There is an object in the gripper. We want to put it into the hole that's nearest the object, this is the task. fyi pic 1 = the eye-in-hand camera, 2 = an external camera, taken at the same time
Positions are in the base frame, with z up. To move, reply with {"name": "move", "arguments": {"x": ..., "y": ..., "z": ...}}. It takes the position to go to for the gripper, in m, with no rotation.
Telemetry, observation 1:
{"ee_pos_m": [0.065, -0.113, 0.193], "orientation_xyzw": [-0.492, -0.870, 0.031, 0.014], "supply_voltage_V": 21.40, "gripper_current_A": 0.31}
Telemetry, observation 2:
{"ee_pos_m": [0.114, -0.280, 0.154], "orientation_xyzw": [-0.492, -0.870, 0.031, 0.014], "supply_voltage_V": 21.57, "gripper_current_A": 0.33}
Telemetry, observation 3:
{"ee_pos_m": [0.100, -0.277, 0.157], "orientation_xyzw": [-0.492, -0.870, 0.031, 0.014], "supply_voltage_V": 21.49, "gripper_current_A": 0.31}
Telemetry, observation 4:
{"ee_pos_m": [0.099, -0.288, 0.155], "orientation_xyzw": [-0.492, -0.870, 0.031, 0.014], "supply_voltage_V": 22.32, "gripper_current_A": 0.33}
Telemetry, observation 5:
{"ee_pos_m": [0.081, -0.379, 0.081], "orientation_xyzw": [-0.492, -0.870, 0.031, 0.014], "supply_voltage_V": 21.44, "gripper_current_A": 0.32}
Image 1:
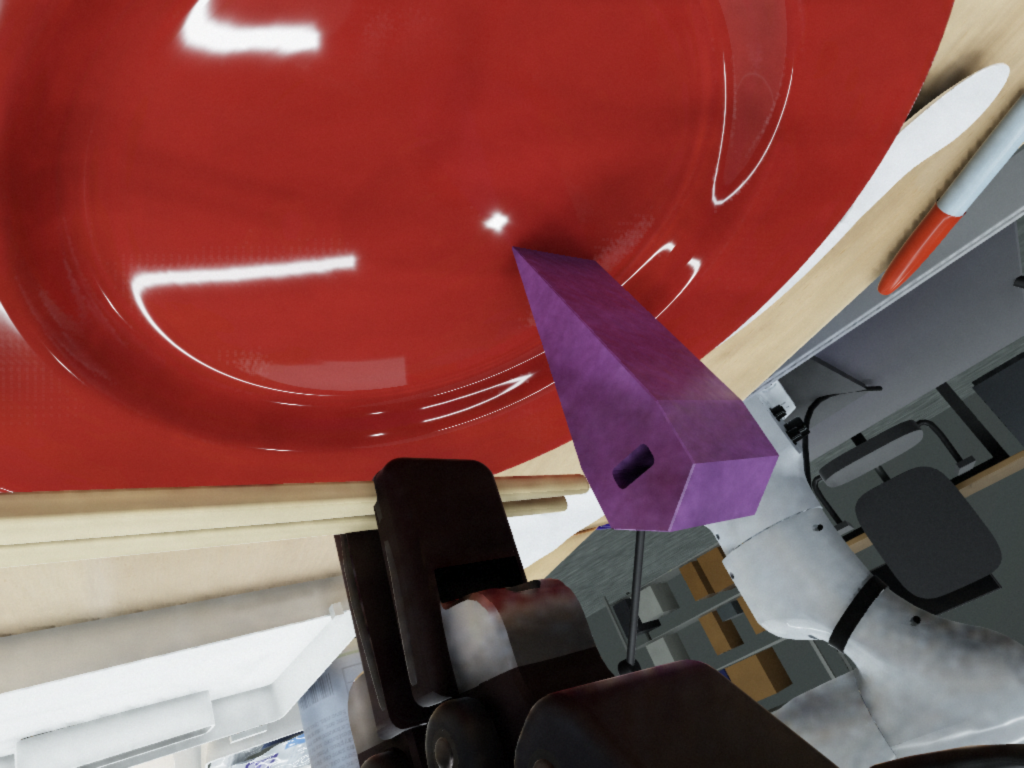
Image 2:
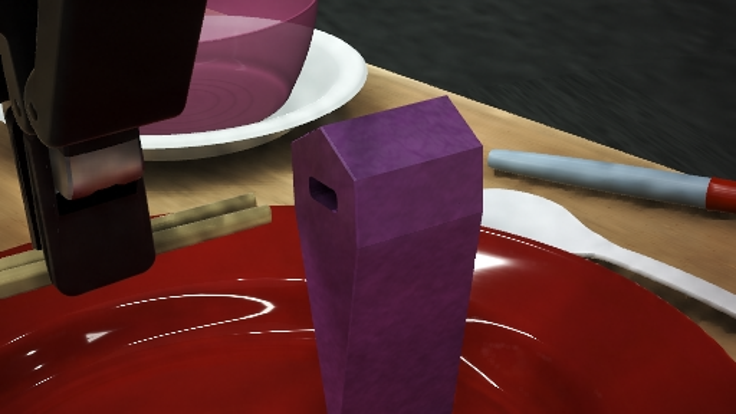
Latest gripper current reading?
0.32 A
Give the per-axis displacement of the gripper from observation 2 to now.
[-0.033, -0.099, -0.073]
